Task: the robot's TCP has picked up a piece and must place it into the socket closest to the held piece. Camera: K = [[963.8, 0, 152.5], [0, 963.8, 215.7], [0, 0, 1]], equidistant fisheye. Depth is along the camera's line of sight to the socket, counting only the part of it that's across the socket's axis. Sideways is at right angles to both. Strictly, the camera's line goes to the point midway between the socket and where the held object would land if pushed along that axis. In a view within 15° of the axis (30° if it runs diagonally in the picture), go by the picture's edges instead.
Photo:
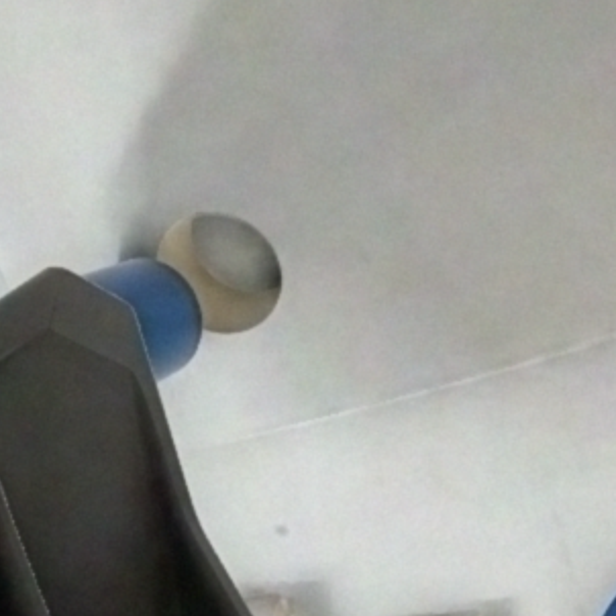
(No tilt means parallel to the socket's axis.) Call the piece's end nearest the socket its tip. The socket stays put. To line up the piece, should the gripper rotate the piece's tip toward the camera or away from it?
Rotate the tip 6° toward the camera.

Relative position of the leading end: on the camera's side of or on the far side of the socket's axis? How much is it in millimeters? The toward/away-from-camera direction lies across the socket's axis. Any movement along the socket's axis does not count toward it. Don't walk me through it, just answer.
far side, 9.5 mm

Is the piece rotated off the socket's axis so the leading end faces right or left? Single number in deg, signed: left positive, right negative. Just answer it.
-13

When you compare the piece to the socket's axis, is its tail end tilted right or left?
left

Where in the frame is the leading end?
(148, 317)

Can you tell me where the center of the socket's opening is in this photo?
(217, 274)

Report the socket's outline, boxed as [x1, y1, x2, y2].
[157, 213, 280, 333]

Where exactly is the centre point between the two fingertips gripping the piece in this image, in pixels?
(26, 326)

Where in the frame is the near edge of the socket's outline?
(255, 229)

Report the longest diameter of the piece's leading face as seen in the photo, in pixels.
122 px

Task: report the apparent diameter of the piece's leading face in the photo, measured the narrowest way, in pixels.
104 px

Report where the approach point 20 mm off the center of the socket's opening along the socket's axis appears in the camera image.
(162, 343)

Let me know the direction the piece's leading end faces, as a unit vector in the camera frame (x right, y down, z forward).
[0.47, -0.11, 0.88]

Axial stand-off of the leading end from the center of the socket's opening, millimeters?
3.6 mm

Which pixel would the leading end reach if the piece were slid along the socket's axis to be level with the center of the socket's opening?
(158, 306)
